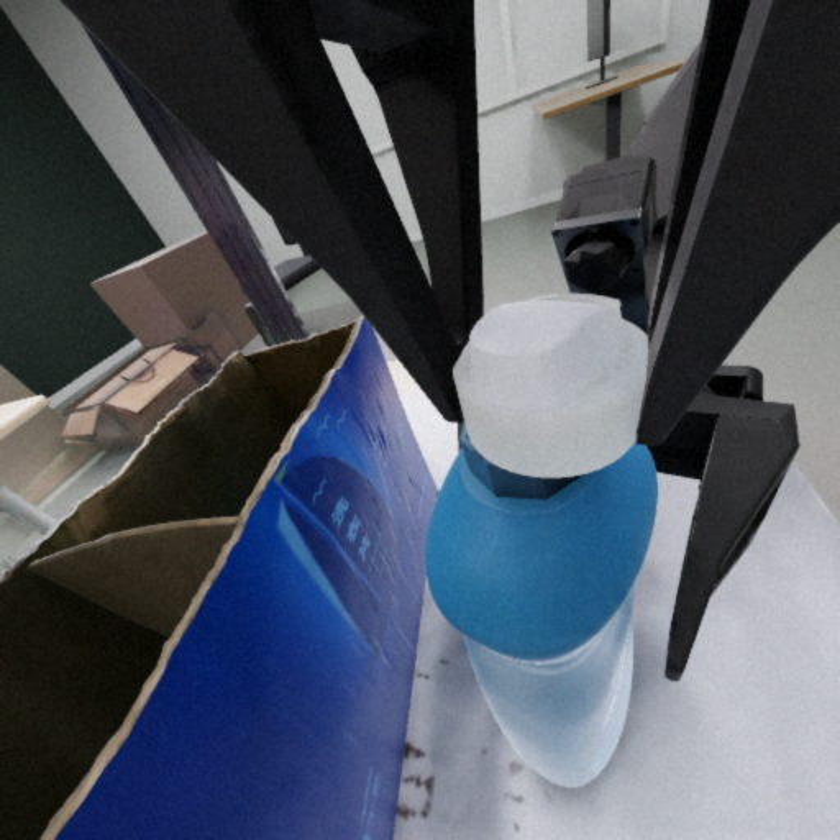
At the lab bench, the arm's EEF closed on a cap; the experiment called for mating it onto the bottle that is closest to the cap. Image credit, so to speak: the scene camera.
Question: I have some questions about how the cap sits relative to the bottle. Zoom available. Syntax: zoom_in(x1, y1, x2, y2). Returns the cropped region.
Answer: zoom_in(400, 190, 740, 530)
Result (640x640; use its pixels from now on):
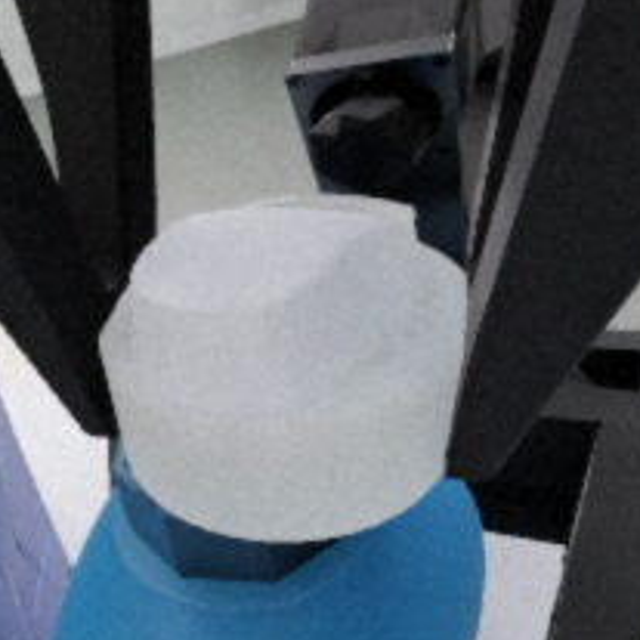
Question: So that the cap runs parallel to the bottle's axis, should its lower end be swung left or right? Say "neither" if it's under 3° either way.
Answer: right
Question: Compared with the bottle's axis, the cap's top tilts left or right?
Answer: right
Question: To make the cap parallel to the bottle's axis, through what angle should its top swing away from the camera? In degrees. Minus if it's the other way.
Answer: 1
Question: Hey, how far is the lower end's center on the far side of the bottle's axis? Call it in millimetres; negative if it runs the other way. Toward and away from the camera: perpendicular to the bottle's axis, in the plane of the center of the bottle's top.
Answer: -3.9
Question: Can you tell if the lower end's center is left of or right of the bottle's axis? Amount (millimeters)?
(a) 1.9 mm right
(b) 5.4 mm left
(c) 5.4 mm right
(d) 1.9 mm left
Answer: c
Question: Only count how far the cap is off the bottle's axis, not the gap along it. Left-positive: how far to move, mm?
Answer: 5.4 mm
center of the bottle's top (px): (225, 435)
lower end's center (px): (276, 422)
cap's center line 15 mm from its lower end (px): (272, 297)
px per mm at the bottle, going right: 9.1
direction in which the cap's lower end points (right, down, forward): [0.24, 0.74, 0.63]
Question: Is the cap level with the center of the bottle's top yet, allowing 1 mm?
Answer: no
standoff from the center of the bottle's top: 4.2 mm
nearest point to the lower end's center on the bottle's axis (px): (220, 407)
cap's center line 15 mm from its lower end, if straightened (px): (261, 298)
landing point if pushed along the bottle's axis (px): (279, 452)
